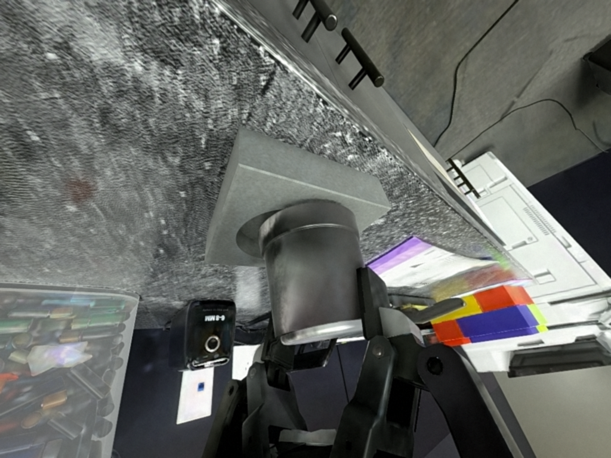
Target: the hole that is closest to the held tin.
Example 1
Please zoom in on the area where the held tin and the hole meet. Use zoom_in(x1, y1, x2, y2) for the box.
zoom_in(190, 160, 430, 400)
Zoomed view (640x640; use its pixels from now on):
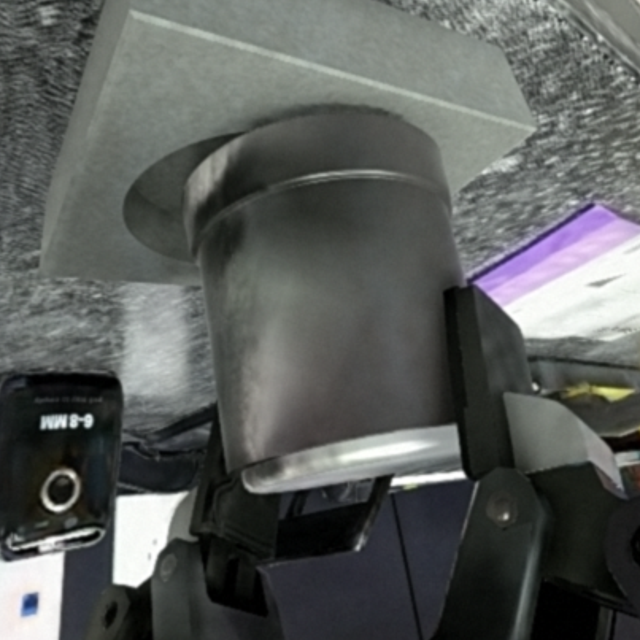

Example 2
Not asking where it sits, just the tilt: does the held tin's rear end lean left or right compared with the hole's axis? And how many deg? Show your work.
Leading end at (313, 193)
50 mm back along its center line: (346, 370)
If it were straight, that would be at (345, 369)
The difference has a component of 1.5 px right
At about 4.14 px/mm, that's 1.5 / 4.14 = 0.4 mm
Its rear end leans asin(0.4 / 50) = 0° that way
=> 0 degrees

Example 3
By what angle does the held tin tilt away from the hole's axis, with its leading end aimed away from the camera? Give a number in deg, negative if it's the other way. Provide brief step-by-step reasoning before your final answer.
Leading end at (313, 193)
50 mm back along its center line: (346, 370)
If it were straight, that would be at (345, 369)
The difference has a component of 0.9 px away from the camera
At about 1.02 px/mm, that's 0.9 / 1.02 = 0.9 mm
Its rear end leans asin(0.9 / 50) = 1° that way, so its leading end points towards the camera
=> -1

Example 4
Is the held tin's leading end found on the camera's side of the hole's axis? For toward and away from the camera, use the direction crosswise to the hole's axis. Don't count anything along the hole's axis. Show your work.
Leading end at (313, 193), hole at (257, 210)
Gap along the axis ≈ 3.3 mm
Pushed straight in, it lands at (311, 184)
Its miss has a component of 18.4 px towards the camera
Scale that way ≈ 1.72 px/mm
Offset = 18.4 / 1.72 = 10.7 mm
=> Yes
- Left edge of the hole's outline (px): (127, 230)
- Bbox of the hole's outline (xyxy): [122, 129, 384, 266]
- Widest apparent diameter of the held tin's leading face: 266 px
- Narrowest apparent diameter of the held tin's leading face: 134 px
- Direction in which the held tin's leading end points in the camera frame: [-0.15, -0.85, 0.51]
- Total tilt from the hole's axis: 1 degree
